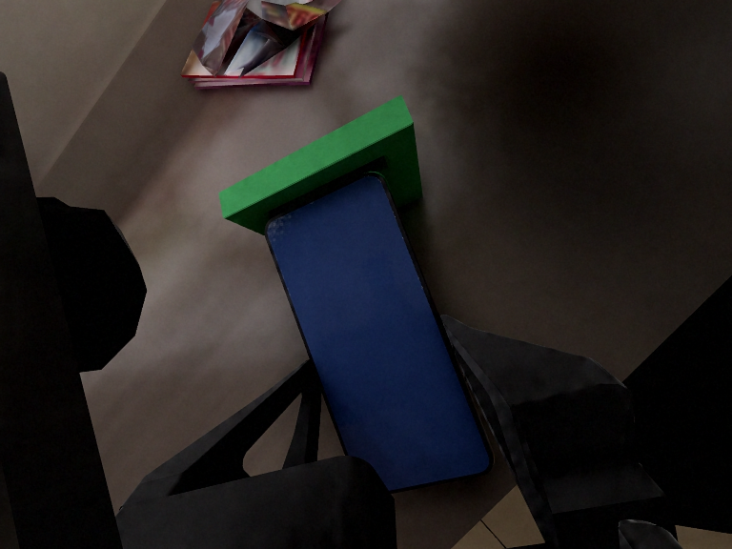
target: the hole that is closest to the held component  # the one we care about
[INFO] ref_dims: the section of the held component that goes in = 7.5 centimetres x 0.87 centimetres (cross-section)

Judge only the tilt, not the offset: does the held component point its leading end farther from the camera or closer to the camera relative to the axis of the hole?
closer
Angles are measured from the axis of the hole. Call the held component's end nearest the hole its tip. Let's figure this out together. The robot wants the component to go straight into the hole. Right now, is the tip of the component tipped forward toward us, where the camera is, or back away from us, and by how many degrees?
Forward toward us, 11 degrees.
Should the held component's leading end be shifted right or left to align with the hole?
right
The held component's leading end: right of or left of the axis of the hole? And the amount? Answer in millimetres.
left, 3.7 mm
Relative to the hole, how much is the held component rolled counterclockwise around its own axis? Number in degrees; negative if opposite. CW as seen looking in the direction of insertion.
-2
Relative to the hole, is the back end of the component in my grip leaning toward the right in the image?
Yes
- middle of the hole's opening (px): (324, 191)
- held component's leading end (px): (318, 196)
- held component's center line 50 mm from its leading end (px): (350, 280)
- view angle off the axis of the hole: 56°
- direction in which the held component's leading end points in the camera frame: [-0.35, -0.93, 0.04]
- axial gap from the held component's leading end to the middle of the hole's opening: 1.7 mm
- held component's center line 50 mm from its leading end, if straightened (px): (343, 280)
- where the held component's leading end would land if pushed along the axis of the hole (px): (318, 193)
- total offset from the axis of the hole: 3.8 mm
